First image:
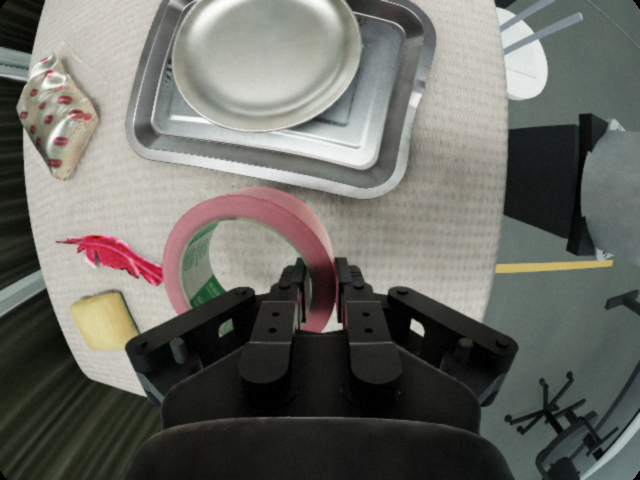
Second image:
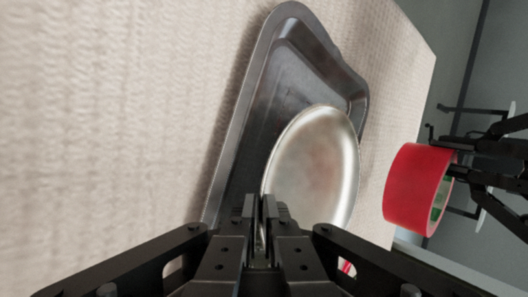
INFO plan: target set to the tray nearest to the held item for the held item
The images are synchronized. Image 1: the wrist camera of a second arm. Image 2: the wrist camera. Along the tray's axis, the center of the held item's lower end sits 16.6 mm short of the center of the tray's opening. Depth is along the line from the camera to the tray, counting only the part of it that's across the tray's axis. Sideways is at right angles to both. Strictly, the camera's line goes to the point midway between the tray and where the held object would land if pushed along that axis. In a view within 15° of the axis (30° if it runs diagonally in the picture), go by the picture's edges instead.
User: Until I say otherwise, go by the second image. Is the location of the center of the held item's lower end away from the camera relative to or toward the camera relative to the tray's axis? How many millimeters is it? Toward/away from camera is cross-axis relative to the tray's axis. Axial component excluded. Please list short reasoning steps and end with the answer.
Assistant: The second image: leading end at (309, 186), tray at (299, 181)
The first image: leading end at (265, 47), tray at (266, 62)
Let g be the gap along the axis, d the offset away from the second image's camera, and s the offset downward in the second image
s ≈ 0.4 mm
In the second image it looks 9.4 mm out along the axis: 0.82 g + 0.57 d = 9.4
In the first image it looks 11.9 mm out along the axis: 0.41 g - 0.66 d + 0.64 s = 11.9
Solving: g = 16.6 mm, d = -7.3 mm
=> toward, 7.3 mm
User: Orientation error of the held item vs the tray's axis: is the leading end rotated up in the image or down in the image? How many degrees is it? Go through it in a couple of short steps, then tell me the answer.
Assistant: Leading end at (309, 186)
10 mm back along its center line: (319, 188)
If it were straight, that would be at (319, 189)
The difference has a component of 1.0 px up in the image
At about 1.22 px/mm, that's 1.0 / 1.22 = 0.8 mm
Its back end leans asin(0.8 / 10) = 5° that way, so its leading end points down in the image
=> down, 5°
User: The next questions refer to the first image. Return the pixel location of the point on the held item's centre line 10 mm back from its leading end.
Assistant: (263, 41)
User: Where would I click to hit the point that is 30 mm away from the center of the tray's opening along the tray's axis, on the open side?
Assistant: (258, 48)
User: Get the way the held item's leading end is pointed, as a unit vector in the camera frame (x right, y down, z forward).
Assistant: [-0.08, -0.28, 0.96]
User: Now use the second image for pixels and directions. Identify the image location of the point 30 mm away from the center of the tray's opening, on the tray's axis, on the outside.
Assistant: (327, 192)
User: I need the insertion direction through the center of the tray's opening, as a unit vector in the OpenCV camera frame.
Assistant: [-0.68, -0.20, 0.71]
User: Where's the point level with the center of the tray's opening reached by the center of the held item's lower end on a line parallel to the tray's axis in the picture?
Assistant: (294, 180)
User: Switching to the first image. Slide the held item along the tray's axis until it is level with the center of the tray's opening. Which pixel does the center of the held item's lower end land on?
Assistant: (269, 54)
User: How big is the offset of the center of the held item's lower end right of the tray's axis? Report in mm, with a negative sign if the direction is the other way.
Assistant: 4.8
